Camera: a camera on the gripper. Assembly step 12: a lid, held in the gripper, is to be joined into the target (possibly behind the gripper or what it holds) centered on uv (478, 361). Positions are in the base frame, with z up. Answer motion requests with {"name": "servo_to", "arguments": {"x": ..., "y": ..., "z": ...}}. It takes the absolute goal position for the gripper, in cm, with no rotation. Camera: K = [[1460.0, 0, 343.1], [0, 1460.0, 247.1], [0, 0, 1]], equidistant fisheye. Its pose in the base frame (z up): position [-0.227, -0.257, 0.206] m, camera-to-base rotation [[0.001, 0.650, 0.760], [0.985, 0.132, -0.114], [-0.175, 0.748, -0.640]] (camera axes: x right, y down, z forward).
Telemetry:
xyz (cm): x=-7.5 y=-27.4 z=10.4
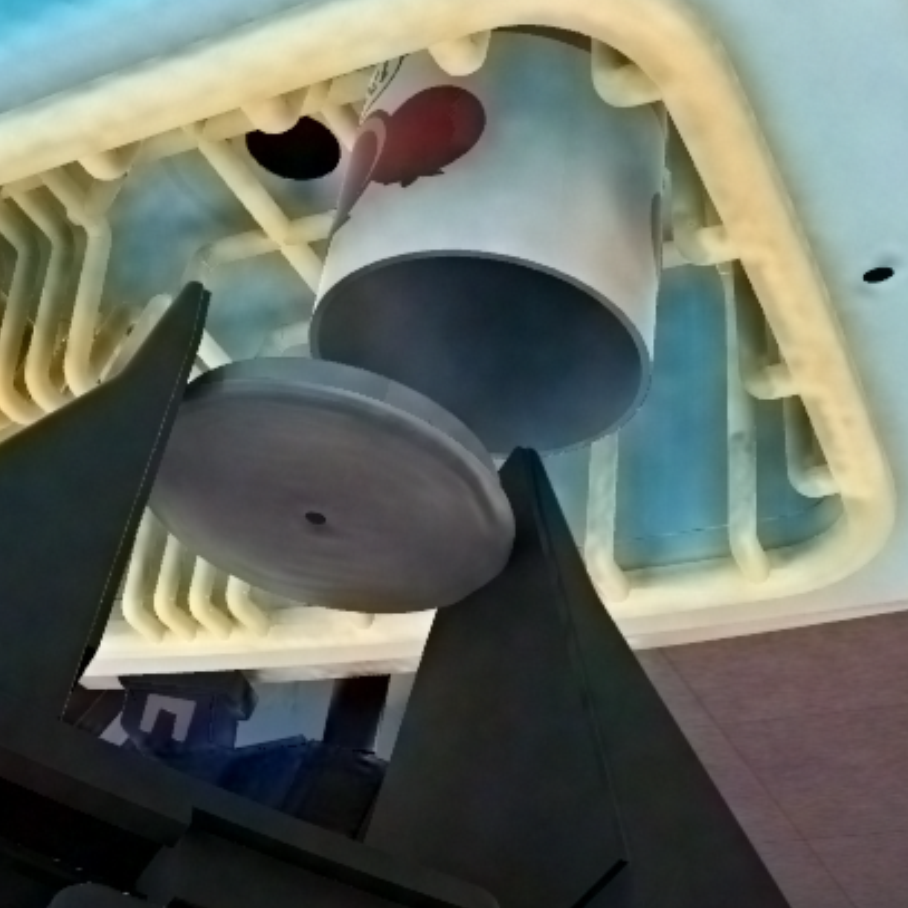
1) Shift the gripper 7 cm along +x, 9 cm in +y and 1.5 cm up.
{"name": "servo_to", "arguments": {"x": -0.5, "y": -18.4, "z": 11.9}}

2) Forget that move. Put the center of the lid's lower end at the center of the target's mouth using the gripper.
{"name": "servo_to", "arguments": {"x": -7.4, "y": -25.9, "z": 8.4}}
